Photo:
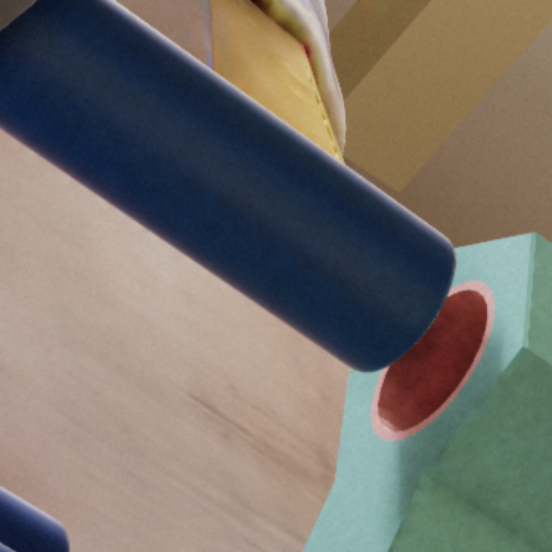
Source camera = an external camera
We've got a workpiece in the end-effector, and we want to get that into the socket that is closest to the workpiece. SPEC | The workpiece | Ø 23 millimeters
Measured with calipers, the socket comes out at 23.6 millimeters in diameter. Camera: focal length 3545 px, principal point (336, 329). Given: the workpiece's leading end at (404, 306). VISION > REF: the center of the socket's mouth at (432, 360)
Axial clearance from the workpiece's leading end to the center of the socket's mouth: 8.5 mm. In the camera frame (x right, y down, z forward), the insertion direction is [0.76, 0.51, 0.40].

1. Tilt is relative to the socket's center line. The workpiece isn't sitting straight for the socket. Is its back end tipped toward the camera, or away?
Toward
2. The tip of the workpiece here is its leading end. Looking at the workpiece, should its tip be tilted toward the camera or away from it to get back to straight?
toward
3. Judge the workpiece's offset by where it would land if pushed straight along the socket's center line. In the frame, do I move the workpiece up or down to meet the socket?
down
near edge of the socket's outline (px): (461, 381)
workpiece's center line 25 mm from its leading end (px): (272, 214)
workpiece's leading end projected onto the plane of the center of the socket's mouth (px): (449, 337)
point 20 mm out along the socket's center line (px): (326, 288)
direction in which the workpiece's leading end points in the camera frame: [0.75, 0.51, 0.43]
